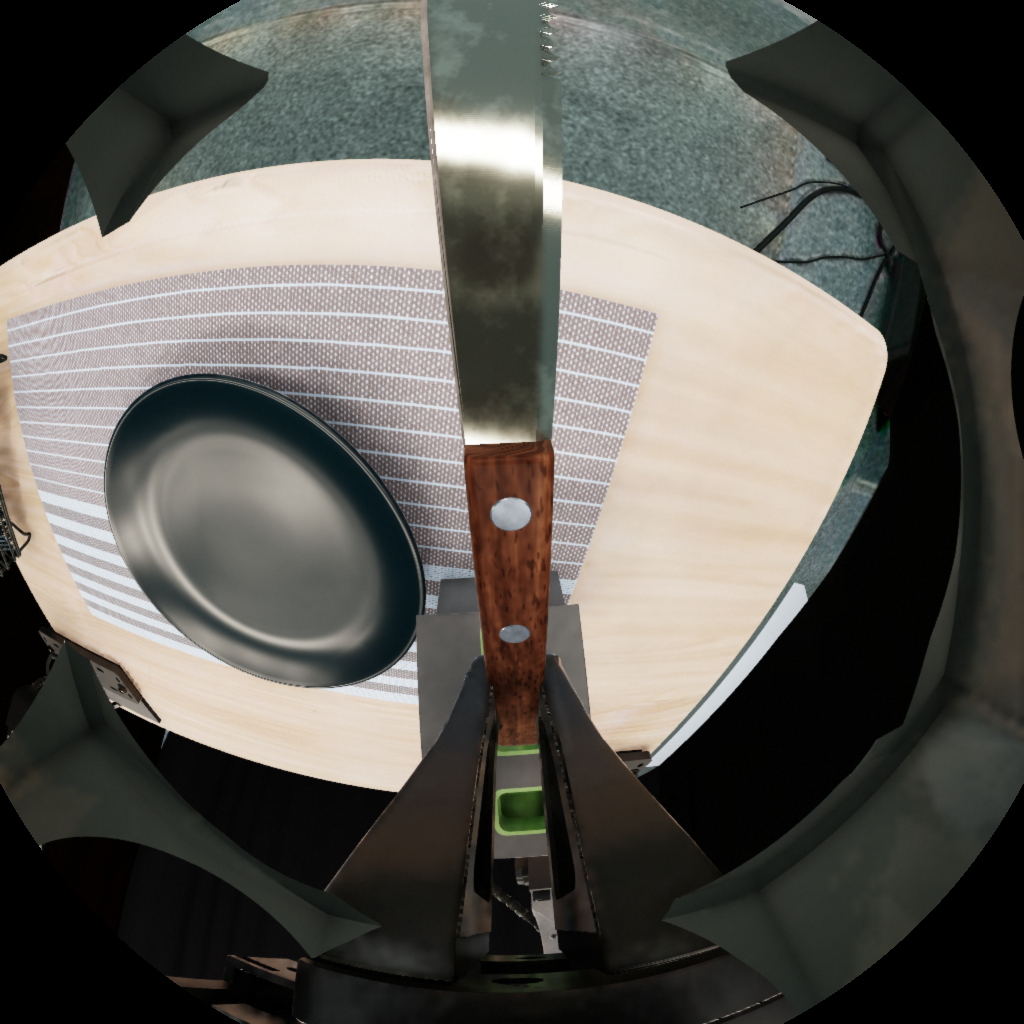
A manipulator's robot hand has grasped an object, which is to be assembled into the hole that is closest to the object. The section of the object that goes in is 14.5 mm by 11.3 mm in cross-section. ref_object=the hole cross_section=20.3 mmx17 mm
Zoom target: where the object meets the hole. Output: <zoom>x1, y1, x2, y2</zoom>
<zoom>400, 640, 620, 860</zoom>
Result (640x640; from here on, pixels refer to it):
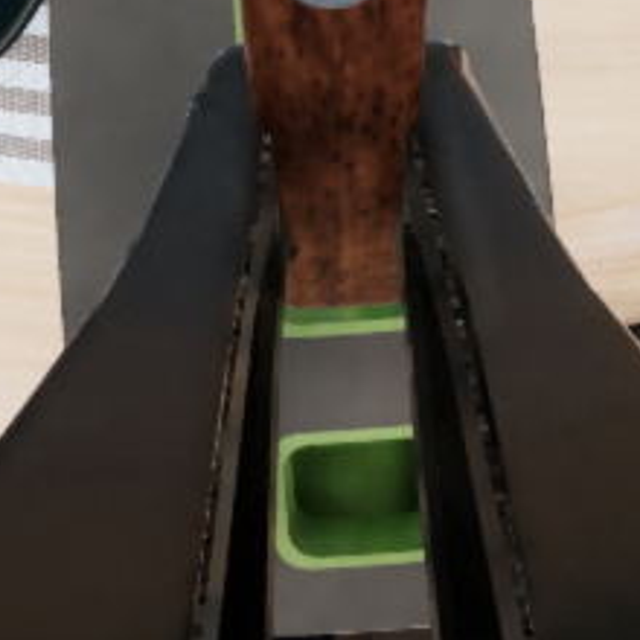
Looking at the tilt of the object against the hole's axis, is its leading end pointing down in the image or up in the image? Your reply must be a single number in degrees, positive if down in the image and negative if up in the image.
28
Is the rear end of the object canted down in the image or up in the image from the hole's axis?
up
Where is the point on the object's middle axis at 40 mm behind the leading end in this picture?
[336, 94]
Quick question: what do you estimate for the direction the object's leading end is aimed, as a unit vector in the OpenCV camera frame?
[0.02, 0.80, 0.60]
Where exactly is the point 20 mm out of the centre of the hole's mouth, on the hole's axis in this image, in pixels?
[343, 278]
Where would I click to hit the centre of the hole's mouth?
[344, 260]
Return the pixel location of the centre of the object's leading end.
[341, 269]
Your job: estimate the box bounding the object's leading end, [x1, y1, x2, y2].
[276, 225, 407, 313]
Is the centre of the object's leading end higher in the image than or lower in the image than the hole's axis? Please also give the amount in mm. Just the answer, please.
higher, 2 mm
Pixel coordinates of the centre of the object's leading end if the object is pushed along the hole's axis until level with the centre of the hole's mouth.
[342, 247]
